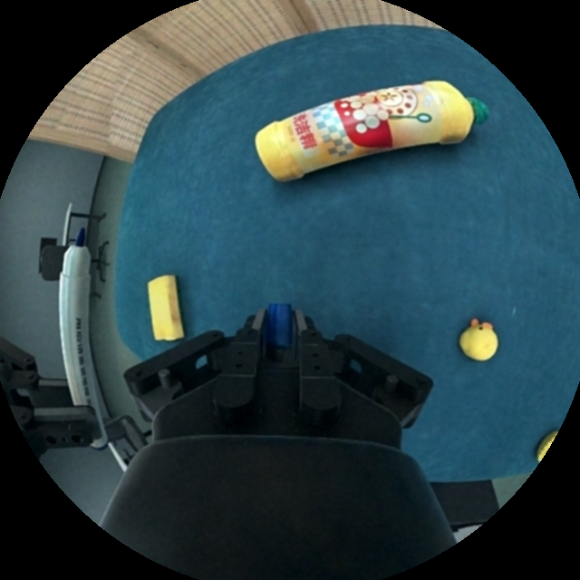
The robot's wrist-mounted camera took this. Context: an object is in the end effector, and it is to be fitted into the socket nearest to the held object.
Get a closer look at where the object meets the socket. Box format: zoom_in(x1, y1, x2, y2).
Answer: zoom_in(220, 290, 320, 390)
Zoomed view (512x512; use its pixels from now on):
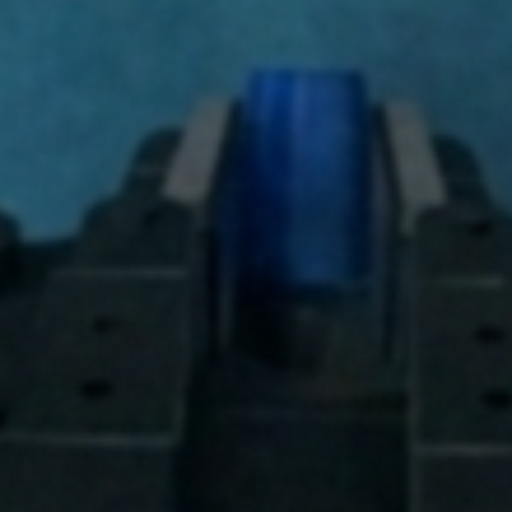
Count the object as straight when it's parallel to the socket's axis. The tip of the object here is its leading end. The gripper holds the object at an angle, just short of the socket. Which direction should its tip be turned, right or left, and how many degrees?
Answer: Left, 13 degrees
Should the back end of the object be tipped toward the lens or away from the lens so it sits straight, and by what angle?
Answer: Toward the lens, 14°
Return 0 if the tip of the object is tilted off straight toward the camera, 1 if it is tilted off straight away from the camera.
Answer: 0
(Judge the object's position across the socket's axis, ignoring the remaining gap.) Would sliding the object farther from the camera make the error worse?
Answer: Yes
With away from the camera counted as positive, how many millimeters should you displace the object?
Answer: -12.3 mm
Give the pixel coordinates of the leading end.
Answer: [303, 272]
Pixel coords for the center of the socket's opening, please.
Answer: [294, 336]
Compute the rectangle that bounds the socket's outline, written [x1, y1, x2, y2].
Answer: [221, 301, 366, 376]
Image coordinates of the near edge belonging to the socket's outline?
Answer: [285, 371]
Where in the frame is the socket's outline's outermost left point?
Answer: [222, 317]
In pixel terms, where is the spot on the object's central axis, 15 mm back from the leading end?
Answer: [305, 168]
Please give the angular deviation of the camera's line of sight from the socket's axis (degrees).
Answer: 62
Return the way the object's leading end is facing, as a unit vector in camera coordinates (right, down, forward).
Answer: [-0.02, 1.00, -0.08]
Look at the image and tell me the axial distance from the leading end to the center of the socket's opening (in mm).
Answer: 4.1
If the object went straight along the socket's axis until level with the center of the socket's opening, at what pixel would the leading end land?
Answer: [296, 297]
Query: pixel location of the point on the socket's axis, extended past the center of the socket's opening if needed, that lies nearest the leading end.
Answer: [301, 310]
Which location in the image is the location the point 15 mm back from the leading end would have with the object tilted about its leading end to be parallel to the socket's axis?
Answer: [327, 176]
